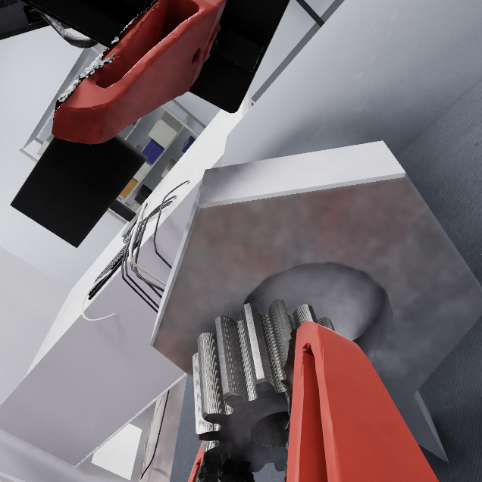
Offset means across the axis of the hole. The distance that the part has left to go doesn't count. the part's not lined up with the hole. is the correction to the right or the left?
to the right

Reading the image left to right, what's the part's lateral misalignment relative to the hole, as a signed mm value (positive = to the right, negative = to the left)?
-14.9 mm

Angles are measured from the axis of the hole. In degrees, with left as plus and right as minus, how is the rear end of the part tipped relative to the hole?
-7°

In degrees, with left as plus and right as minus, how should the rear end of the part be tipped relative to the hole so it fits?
+7°

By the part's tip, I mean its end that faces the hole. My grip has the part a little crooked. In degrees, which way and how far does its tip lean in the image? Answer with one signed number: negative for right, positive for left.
7°

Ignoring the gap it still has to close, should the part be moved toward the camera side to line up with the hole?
Yes

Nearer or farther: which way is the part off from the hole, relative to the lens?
Farther

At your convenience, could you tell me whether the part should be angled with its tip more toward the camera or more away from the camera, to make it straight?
Away
